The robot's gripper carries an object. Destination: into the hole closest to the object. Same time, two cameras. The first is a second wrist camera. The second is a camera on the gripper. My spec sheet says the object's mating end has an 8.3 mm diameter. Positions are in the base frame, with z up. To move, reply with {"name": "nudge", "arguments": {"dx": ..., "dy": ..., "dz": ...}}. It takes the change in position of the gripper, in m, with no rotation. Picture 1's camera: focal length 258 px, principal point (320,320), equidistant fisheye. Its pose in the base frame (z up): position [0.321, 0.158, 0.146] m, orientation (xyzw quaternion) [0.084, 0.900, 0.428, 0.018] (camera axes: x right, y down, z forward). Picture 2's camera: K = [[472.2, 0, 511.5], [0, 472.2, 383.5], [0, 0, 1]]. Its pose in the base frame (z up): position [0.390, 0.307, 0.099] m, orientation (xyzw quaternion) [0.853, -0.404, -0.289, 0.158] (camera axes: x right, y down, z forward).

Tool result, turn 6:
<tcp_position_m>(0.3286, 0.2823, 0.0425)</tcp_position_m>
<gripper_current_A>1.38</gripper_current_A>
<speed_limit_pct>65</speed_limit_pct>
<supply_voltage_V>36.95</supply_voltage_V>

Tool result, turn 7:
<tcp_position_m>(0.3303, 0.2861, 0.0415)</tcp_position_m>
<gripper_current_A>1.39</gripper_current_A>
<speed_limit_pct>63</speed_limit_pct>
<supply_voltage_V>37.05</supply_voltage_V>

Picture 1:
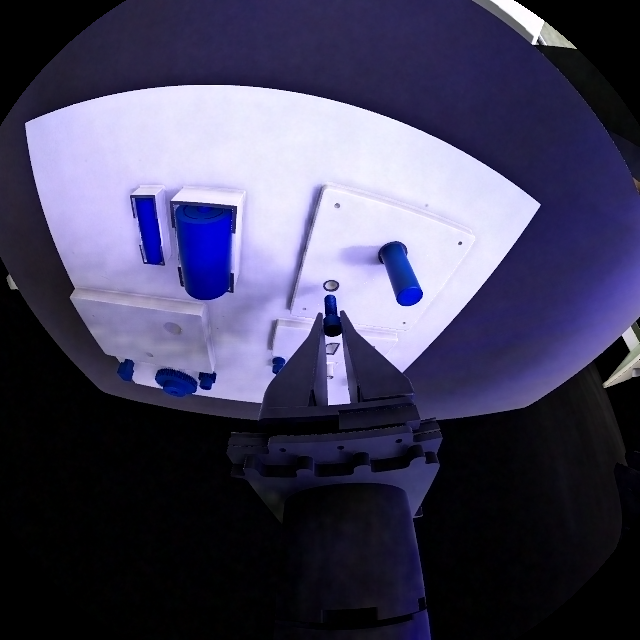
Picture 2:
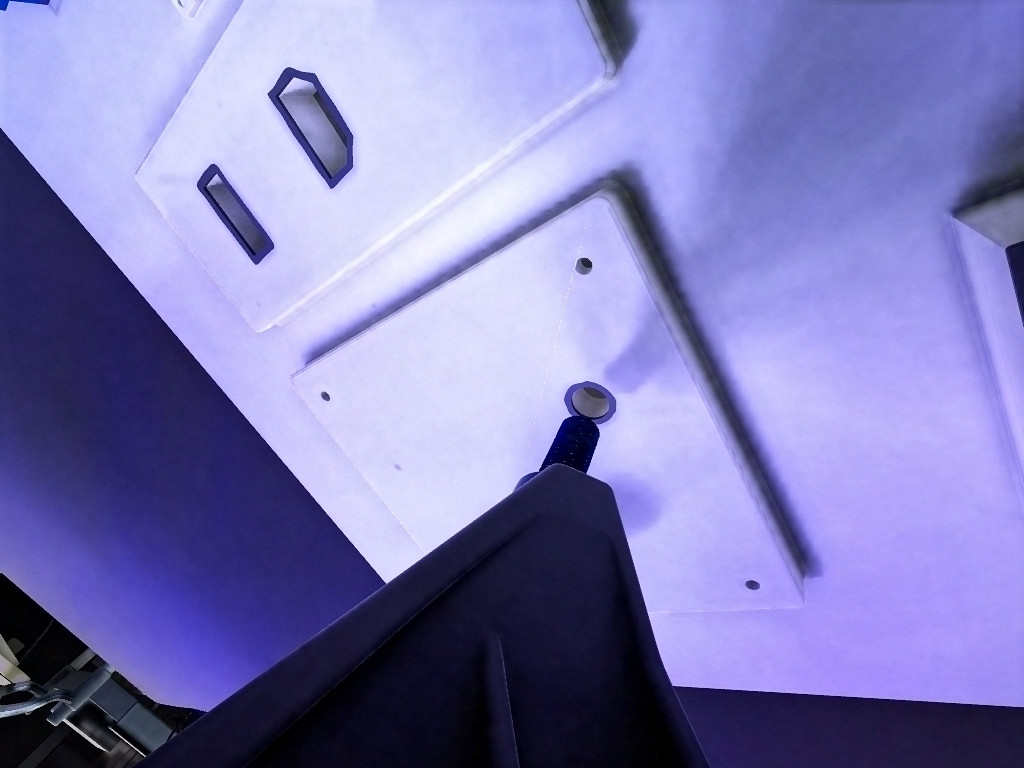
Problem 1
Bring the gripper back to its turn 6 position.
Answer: {"name": "nudge", "arguments": {"dx": -0.0017, "dy": -0.0038, "dz": 0.0010}}
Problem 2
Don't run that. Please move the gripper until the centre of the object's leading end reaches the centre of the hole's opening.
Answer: {"name": "nudge", "arguments": {"dx": -0.0017, "dy": -0.0001, "dz": -0.0123}}
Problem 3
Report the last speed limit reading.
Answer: 63%
